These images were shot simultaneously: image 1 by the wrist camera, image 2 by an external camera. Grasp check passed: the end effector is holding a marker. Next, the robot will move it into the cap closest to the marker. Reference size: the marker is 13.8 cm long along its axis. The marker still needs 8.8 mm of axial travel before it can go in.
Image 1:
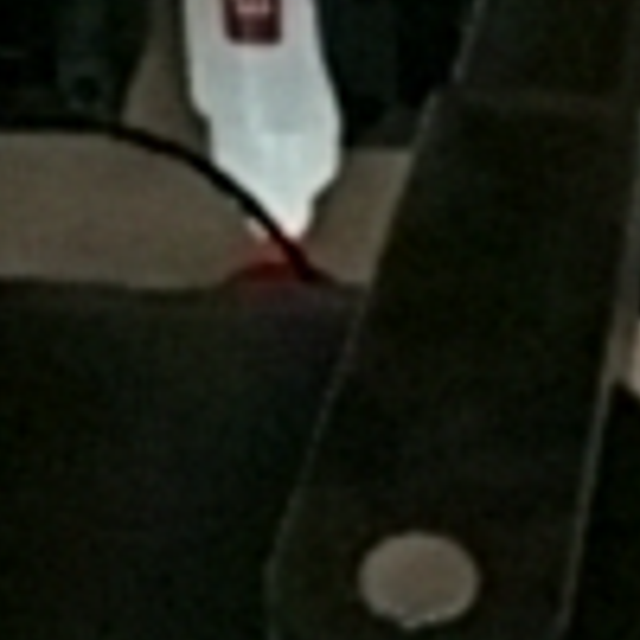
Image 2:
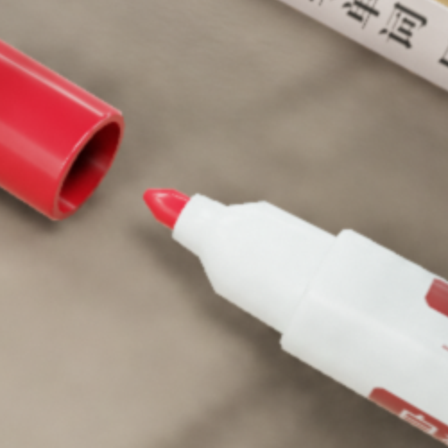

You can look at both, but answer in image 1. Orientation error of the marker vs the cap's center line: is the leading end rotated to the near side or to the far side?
Far side
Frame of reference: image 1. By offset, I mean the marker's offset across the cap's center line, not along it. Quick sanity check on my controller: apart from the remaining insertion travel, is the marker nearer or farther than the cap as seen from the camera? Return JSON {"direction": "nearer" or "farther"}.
{"direction": "nearer"}
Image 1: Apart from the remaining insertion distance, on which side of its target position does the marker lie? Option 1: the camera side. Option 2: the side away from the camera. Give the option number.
1
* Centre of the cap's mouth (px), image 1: (278, 304)
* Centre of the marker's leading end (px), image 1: (280, 256)
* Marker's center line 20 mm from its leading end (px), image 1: (273, 119)
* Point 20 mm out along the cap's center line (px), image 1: (270, 166)
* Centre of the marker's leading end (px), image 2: (146, 194)
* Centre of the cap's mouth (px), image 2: (89, 167)
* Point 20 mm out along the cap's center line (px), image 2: (218, 247)
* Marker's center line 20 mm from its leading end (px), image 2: (283, 270)
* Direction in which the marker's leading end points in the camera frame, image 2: [-0.85, -0.47, 0.22]
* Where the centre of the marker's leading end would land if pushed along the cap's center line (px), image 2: (89, 159)
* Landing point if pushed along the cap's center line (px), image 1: (284, 315)
